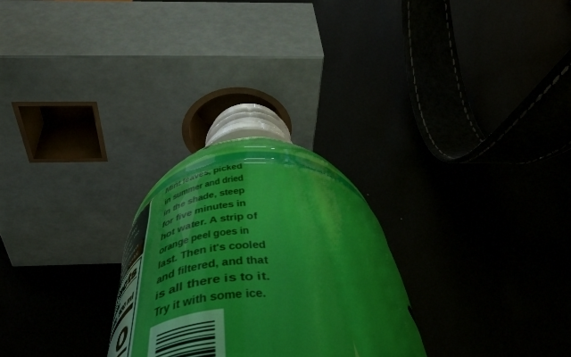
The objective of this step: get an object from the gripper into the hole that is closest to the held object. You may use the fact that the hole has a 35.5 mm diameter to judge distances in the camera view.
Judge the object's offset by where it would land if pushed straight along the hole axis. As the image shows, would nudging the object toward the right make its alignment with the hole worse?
Yes
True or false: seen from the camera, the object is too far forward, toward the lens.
True
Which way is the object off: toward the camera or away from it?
Toward the camera, 15.7 mm.
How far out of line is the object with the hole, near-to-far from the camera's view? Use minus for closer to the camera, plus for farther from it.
-15.7 mm
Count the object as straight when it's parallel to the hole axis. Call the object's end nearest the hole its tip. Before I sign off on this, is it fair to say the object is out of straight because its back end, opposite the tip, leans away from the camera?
No
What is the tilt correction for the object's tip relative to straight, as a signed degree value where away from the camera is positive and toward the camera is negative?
-10°
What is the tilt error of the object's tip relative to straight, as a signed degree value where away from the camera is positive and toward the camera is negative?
+10°
